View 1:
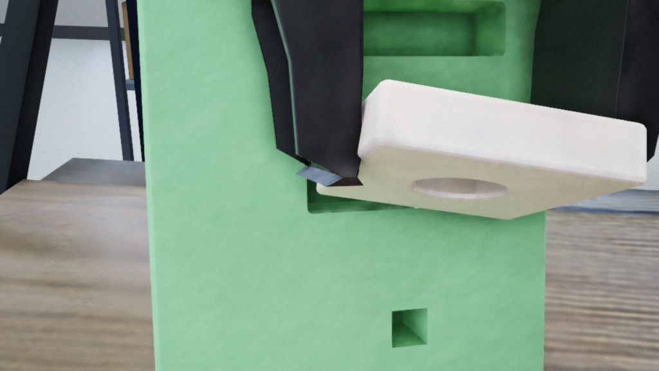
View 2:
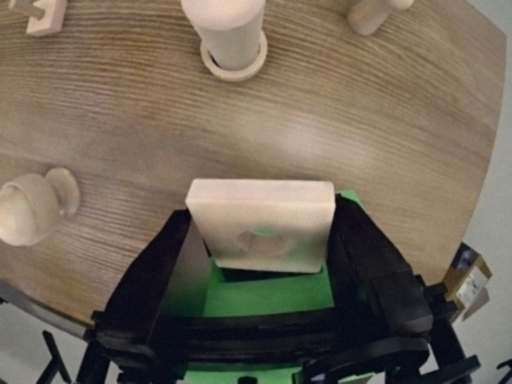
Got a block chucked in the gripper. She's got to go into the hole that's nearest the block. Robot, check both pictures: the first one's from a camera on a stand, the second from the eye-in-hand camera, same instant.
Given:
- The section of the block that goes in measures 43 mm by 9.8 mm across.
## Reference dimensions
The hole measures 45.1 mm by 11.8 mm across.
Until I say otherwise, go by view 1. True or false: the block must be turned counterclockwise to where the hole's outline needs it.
True

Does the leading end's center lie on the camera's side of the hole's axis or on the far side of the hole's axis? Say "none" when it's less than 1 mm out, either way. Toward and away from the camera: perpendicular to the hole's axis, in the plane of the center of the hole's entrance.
none

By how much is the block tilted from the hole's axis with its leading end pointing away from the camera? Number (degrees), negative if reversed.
+4

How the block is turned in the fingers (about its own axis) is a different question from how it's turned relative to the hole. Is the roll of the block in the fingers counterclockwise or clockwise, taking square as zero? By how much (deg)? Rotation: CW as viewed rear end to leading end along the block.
10° clockwise

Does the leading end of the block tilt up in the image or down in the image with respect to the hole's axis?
Down

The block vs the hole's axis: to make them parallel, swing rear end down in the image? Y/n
Yes

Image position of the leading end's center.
(416, 185)

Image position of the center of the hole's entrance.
(409, 181)

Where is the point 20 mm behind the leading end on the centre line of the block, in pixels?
(455, 166)

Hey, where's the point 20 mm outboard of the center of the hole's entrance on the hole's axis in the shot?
(446, 191)

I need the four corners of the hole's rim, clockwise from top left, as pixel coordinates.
(306, 157), (504, 151), (503, 203), (307, 214)

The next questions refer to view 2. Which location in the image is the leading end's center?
(268, 261)

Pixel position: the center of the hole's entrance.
(269, 268)

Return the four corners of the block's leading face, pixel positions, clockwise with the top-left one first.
(221, 247), (319, 252), (319, 273), (216, 267)

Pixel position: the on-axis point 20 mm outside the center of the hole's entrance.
(265, 234)

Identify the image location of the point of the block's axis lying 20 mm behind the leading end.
(264, 236)

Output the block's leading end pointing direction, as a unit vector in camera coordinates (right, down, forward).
[0.11, 0.66, 0.74]

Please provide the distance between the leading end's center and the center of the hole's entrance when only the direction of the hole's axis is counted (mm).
4.4

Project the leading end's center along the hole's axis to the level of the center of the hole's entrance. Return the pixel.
(269, 268)

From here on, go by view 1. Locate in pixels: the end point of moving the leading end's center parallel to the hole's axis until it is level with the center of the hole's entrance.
(408, 183)
